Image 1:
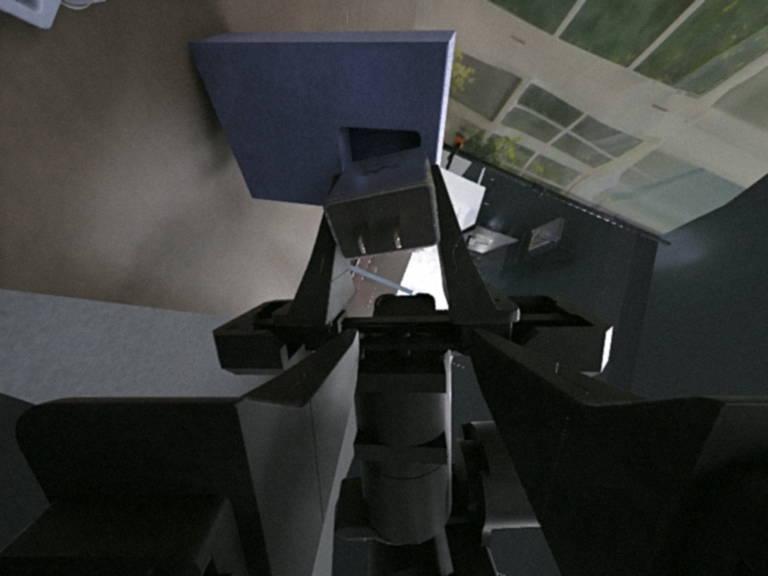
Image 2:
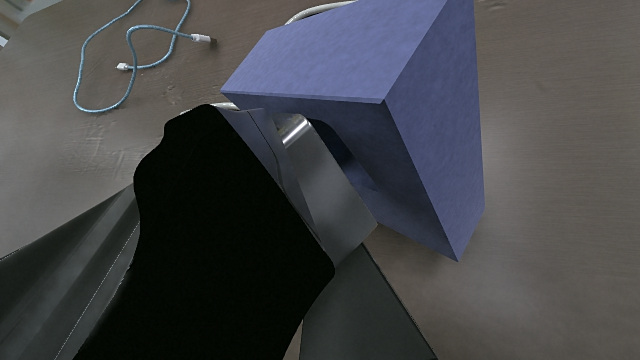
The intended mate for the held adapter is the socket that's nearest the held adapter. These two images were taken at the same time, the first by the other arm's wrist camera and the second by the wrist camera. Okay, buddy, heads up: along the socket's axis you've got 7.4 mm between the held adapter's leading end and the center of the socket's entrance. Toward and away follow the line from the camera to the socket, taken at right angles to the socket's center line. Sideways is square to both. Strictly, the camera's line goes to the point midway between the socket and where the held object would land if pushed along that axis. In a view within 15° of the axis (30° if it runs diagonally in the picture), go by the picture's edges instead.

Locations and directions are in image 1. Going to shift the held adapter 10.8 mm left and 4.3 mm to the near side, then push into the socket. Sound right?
No. Tilt the held adapter's back end 4.6° left and 13.2° to the far side, pivoting on its leading end. Roll it 12.6° clockwise, as seen from its back end. Then make that move, and push it straight in.
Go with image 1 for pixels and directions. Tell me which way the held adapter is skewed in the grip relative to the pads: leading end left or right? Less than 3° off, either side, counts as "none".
none
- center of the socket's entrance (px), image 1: (378, 157)
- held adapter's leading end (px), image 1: (389, 181)
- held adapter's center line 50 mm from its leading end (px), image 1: (383, 223)
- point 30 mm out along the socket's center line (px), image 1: (362, 185)
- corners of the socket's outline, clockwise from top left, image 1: (336, 126), (421, 131), (418, 186), (343, 179)
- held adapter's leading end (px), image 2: (326, 168)
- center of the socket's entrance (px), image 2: (331, 155)
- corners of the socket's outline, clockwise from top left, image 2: (271, 111), (327, 121), (383, 194), (333, 174)
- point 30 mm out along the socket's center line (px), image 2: (285, 225)
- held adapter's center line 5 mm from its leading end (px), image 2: (315, 179)
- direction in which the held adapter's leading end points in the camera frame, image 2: [0.72, -0.67, 0.17]
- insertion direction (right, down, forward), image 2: [0.54, -0.83, 0.16]
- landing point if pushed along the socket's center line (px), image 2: (339, 149)
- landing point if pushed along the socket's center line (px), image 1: (392, 175)
